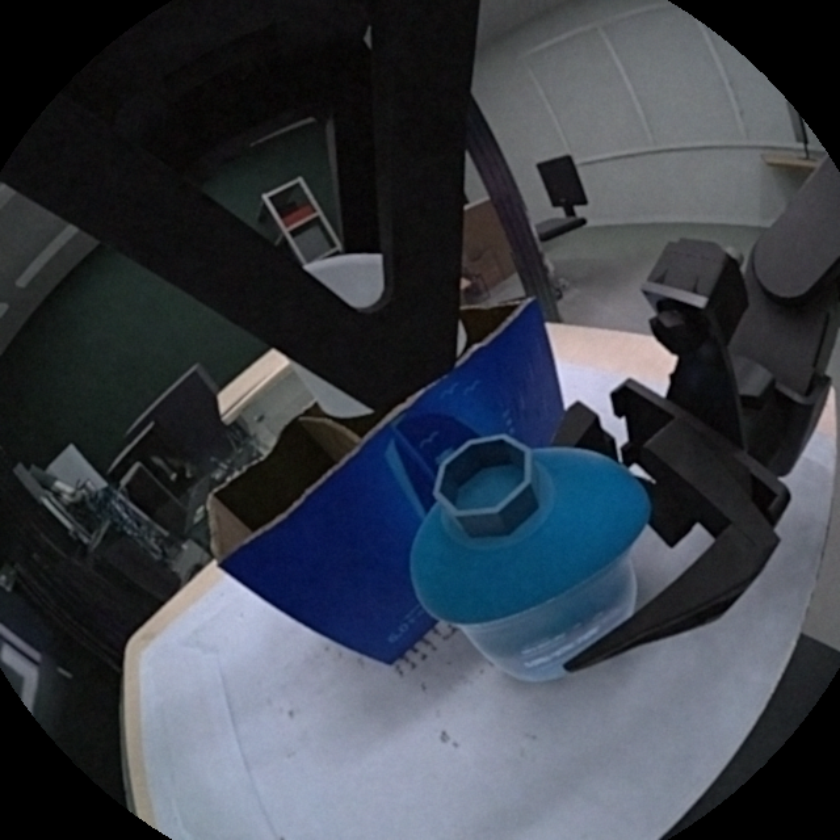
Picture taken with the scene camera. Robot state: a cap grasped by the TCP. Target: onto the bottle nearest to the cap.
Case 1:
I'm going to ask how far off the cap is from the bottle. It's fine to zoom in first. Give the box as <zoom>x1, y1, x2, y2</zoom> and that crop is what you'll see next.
<zoom>200, 240, 600, 640</zoom>
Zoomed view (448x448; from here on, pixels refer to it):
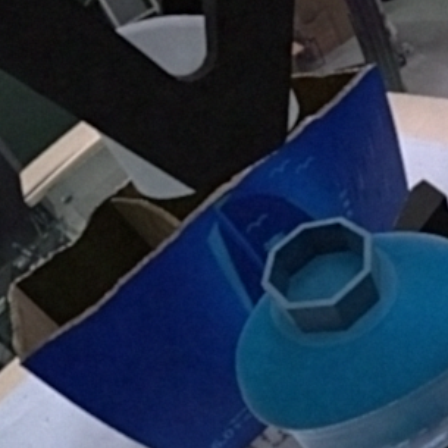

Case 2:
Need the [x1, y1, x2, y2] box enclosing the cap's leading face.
[135, 92, 297, 198]

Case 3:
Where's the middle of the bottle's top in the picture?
(316,259)

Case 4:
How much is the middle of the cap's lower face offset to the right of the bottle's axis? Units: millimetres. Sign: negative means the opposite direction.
-6.1

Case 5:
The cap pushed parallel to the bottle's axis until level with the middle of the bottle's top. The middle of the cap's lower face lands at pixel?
(287,264)

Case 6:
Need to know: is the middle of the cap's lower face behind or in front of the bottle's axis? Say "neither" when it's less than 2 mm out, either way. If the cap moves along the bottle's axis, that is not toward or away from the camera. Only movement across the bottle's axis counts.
behind

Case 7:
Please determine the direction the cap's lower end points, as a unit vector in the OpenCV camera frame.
[0.38, 0.73, 0.56]

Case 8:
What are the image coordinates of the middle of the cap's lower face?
(212,137)

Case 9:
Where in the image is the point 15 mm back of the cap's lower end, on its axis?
(173,63)
